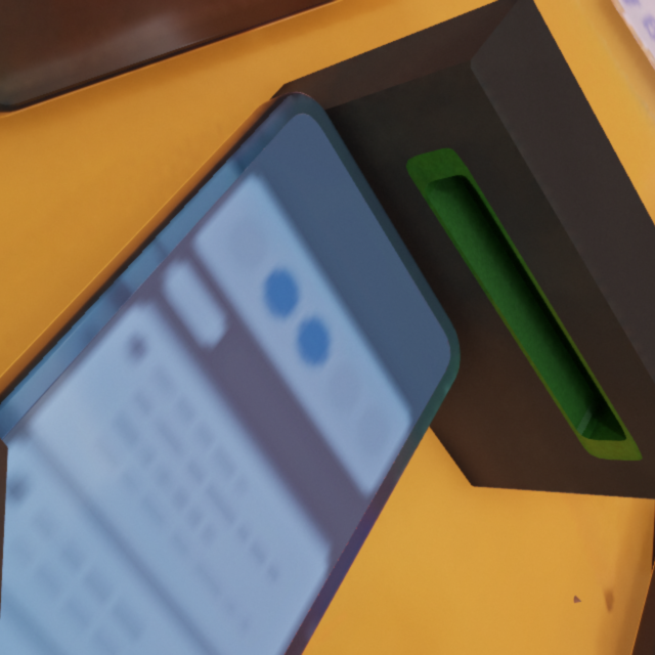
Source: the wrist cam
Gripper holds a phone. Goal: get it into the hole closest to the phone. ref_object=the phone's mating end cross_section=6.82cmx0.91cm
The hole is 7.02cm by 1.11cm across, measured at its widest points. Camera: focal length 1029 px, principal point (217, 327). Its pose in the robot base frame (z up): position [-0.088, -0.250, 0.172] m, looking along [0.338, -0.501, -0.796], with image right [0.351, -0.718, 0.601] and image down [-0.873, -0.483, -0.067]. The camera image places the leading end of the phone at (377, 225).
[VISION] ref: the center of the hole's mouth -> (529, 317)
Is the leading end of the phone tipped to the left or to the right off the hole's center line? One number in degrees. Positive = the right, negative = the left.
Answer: -2
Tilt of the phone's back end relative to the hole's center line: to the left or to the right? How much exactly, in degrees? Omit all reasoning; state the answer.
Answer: 2 degrees right
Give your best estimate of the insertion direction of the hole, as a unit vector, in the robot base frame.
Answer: [0.95, -0.31, 0.00]
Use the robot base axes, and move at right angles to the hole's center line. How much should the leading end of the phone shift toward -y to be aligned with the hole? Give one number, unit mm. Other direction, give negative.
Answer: +29
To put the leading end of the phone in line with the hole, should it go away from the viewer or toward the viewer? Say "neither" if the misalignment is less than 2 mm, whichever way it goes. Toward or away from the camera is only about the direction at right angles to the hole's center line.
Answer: Away
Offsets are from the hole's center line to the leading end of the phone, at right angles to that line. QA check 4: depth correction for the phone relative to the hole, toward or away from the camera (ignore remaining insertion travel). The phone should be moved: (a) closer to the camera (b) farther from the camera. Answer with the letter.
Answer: b
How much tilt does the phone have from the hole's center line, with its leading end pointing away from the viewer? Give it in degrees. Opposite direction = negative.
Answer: +7
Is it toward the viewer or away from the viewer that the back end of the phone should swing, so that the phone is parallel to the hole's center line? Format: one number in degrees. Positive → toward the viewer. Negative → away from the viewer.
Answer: -7
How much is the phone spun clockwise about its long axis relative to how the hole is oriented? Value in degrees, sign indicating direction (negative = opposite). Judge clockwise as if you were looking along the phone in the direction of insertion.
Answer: +1
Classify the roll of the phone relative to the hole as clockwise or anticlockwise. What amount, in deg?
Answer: 1 degree clockwise
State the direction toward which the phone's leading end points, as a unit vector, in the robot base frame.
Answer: [0.93, -0.35, -0.12]
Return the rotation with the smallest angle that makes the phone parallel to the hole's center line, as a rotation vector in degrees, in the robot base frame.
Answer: [-2, -7, 3]
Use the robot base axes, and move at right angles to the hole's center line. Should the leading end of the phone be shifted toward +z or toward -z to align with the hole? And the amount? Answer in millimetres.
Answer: 17 mm +z
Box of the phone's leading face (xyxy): [292, 97, 456, 339]
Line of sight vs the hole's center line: 51 degrees
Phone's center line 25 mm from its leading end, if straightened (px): (312, 310)
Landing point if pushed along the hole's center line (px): (387, 211)
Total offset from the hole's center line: 35 mm
